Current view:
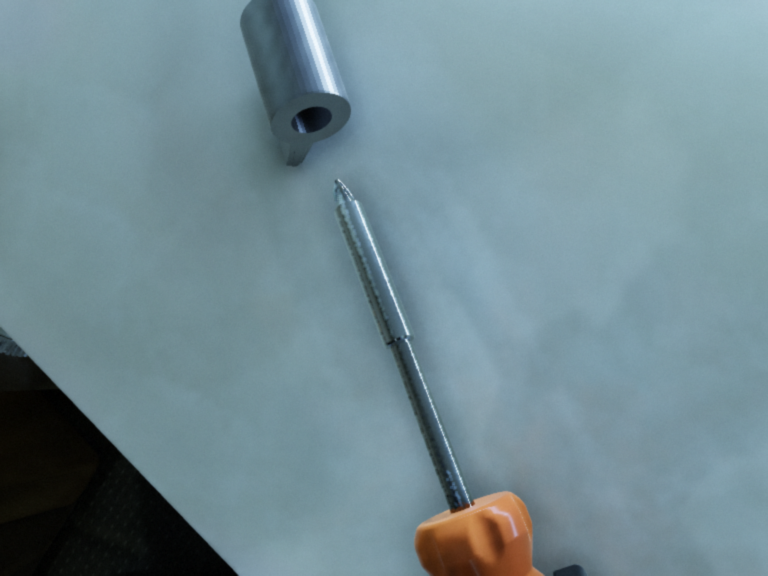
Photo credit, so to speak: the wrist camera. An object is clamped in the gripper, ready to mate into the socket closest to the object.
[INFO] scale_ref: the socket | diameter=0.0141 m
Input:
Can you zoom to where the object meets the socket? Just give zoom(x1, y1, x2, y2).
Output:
zoom(180, 50, 410, 280)
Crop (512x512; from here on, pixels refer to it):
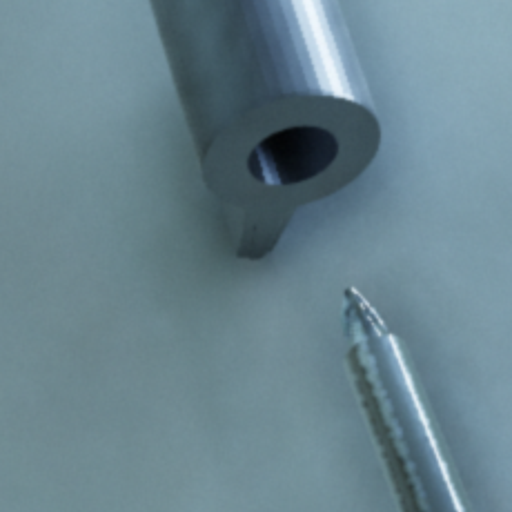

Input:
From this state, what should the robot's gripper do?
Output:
Tilt the object's back end 3° left and 7° to the far side, pivoting on its leading end. Move the object 1.7 mm left. Then guide it straight in.

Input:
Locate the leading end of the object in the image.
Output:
(349, 289)

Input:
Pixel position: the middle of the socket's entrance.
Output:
(293, 156)

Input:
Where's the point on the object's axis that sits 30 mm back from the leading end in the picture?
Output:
(417, 466)

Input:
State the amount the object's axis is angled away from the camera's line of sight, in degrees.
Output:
57°

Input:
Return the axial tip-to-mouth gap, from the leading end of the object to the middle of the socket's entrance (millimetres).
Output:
23.8 mm

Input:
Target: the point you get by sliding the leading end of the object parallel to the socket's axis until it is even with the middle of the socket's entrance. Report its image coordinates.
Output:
(303, 151)

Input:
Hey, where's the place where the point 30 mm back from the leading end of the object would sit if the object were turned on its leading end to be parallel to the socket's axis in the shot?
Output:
(410, 477)
